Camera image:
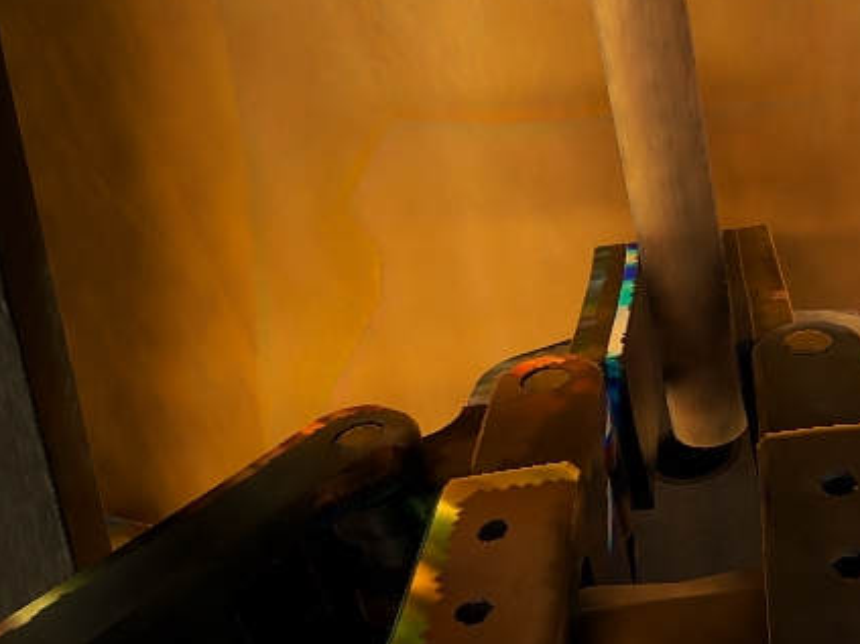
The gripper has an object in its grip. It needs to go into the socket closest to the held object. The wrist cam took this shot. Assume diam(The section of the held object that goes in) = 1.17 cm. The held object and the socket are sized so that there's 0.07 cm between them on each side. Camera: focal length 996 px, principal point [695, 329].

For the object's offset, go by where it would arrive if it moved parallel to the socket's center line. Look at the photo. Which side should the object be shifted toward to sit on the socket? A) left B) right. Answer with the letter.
A
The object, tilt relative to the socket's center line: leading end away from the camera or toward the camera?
Toward
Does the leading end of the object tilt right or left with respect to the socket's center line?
Left
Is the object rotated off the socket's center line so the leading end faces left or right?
Left
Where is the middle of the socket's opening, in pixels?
[692, 452]
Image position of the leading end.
[710, 427]
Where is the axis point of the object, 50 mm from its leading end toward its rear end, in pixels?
[657, 109]
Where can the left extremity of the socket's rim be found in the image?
[651, 462]
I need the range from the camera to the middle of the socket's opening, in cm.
15.6 cm
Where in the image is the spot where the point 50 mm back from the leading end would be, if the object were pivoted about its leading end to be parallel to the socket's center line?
[635, 117]
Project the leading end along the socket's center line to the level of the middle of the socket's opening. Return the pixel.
[715, 447]
